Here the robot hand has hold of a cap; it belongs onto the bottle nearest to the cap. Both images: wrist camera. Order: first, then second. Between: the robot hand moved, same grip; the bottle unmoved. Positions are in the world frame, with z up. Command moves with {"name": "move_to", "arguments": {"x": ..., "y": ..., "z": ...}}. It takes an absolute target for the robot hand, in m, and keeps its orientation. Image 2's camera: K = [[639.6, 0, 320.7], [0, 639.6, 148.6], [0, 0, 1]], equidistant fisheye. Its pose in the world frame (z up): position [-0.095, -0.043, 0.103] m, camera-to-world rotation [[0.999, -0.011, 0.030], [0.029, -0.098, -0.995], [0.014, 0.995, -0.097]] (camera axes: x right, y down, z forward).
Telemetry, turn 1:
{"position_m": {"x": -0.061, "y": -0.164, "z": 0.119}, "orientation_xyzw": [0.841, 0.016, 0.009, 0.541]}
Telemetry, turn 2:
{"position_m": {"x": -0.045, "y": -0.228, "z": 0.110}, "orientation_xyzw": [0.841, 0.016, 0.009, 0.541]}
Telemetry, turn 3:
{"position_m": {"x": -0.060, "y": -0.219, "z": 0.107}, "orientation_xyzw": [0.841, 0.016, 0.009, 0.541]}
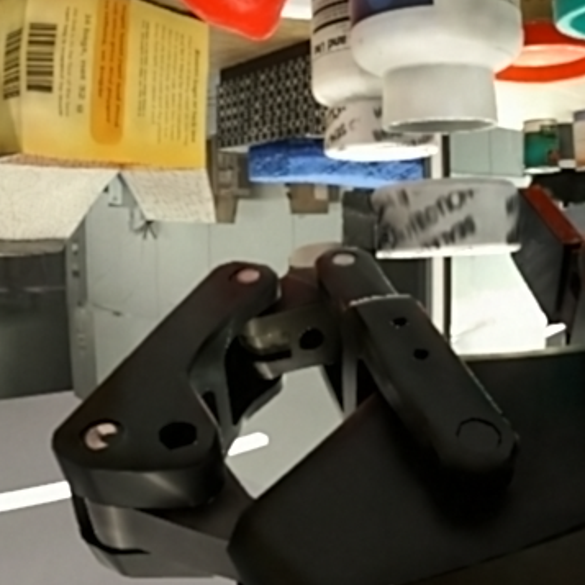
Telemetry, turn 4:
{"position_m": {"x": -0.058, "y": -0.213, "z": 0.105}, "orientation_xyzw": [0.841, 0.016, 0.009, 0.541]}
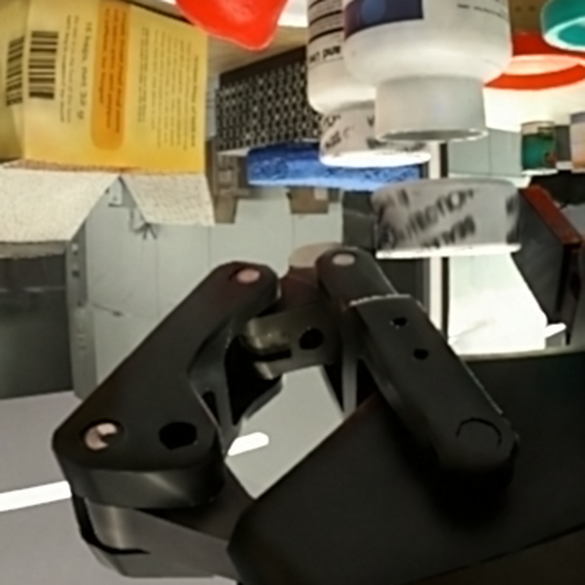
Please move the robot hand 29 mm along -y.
{"name": "move_to", "arguments": {"x": -0.058, "y": -0.242, "z": 0.105}}
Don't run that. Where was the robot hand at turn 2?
{"x": -0.045, "y": -0.228, "z": 0.110}
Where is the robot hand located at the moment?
{"x": -0.058, "y": -0.213, "z": 0.105}
